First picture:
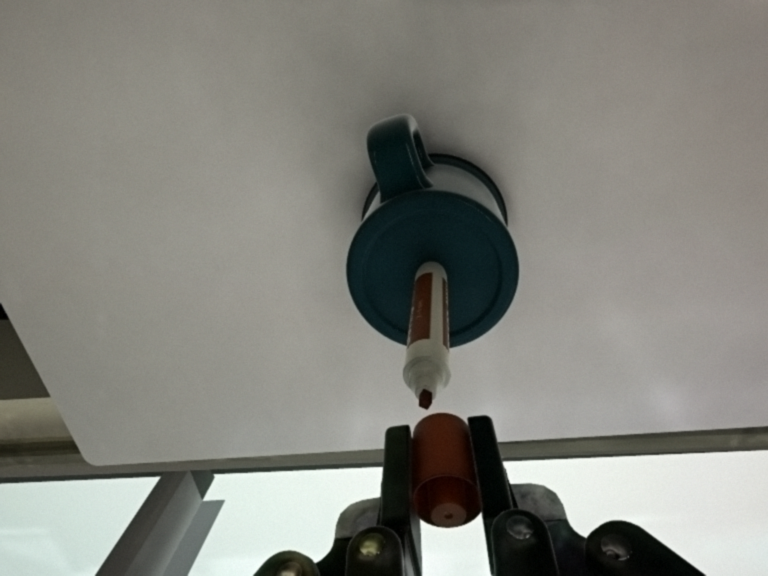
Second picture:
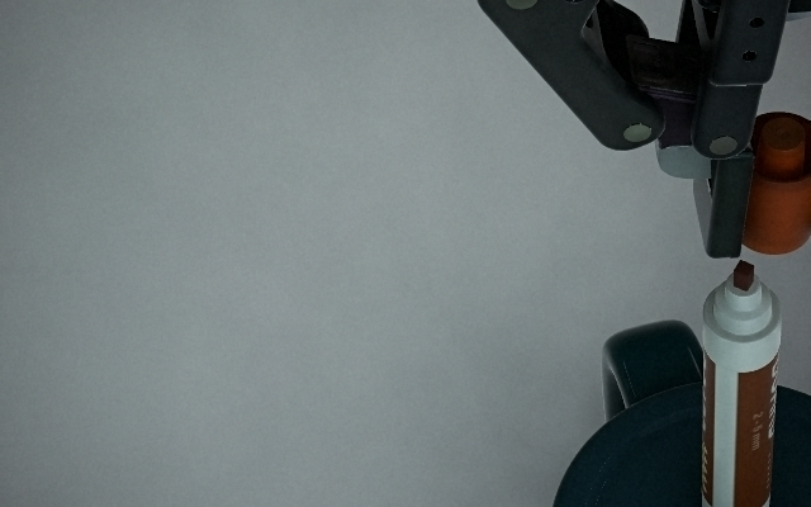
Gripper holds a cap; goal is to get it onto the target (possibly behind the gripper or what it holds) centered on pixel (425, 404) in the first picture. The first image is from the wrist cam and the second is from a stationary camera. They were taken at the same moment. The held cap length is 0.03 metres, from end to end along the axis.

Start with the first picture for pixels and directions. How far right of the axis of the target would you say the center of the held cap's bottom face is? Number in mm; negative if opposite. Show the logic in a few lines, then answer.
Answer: Leading end at (441, 435), target at (425, 404)
Gap along the axis ≈ 15.9 mm
Pushed straight on, it lands at (441, 403)
Its miss has a component of 16.5 px right
Scale that way ≈ 2.95 px/mm
Offset = 16.5 / 2.95 = 5.6 mm
=> 5.6
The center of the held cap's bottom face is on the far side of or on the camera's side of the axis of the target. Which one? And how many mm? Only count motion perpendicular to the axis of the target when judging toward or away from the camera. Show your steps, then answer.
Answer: The first picture: leading end at (441, 435), target at (425, 404)
The second picture: leading end at (771, 222), target at (744, 267)
Let g be the gap along the axis, d the offset away from the first picture's camera, and s the offset to the right in the first picture
s ≈ 5.6 mm
In the first picture it looks 9.0 mm out along the axis: 0.62 g + 0.79 d - 0.02 s = 9.0
In the second picture it looks 10.0 mm out along the axis: 0.58 g - 0.82 d + 0.03 s = 10.0
Solving: g = 15.8 mm, d = -0.8 mm
=> Camera's side, 0.8 mm
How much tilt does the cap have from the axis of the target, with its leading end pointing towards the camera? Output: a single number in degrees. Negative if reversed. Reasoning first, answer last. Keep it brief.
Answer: Leading end at (441, 435)
30 mm back along its center line: (448, 514)
If it were straight, that would be at (441, 516)
The difference has a component of 1.9 px towards the camera
At about 2.8 px/mm, that's 1.9 / 2.8 = 0.7 mm
Its back end leans asin(0.7 / 30) = 1° that way, so its leading end points away from the camera
=> -1
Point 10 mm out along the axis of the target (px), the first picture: (424, 424)
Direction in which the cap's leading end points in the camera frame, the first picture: [0.05, -0.40, 0.92]
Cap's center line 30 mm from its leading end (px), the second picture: (783, 134)
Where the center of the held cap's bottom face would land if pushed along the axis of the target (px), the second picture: (769, 264)
